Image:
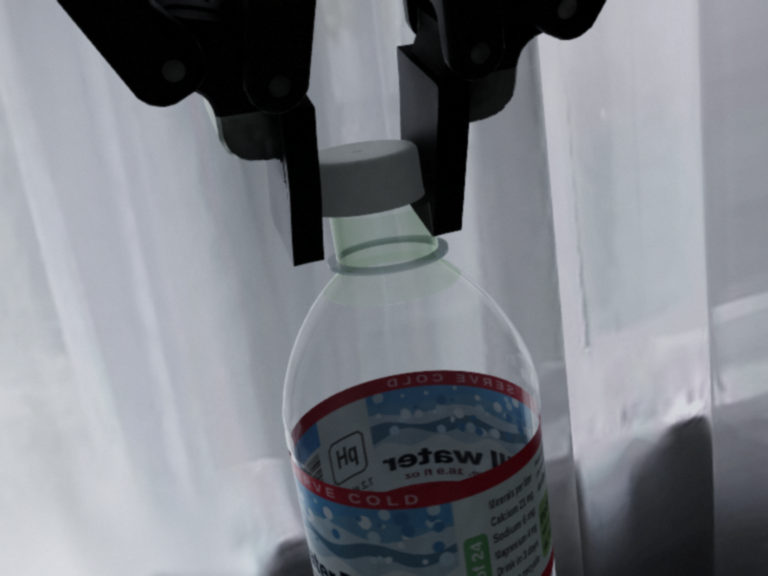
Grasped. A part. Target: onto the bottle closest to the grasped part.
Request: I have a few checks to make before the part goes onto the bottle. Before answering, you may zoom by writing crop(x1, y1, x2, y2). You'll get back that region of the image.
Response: crop(170, 80, 480, 390)
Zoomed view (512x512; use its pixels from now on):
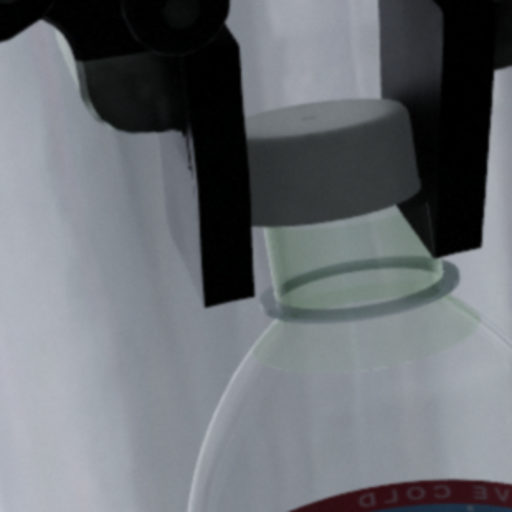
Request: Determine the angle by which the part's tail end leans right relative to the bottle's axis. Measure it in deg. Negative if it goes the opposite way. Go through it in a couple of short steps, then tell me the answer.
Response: Leading end at [321, 198]
10 mm back along its center line: [310, 126]
If it were straight, that would be at [310, 126]
The difference has a component of 0.0 px right
At about 7.42 px/mm, that's 0.0 / 7.42 = 0.0 mm
Its tail end leans asin(0.0 / 10) = 0° that way
Answer: 0
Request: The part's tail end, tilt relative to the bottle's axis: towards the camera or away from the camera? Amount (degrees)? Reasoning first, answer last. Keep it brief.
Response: If it were straight, the part would be seen about 78° from end-on
It's seen about 77° from end-on
Its tail end leans 78 - 77 = 1° towards the camera, so its leading end points away from the camera
Answer: Towards, 1°
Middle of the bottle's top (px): [358, 282]
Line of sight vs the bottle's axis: 75°
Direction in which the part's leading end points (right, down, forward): [0.14, 0.94, 0.32]
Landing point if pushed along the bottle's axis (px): [334, 288]
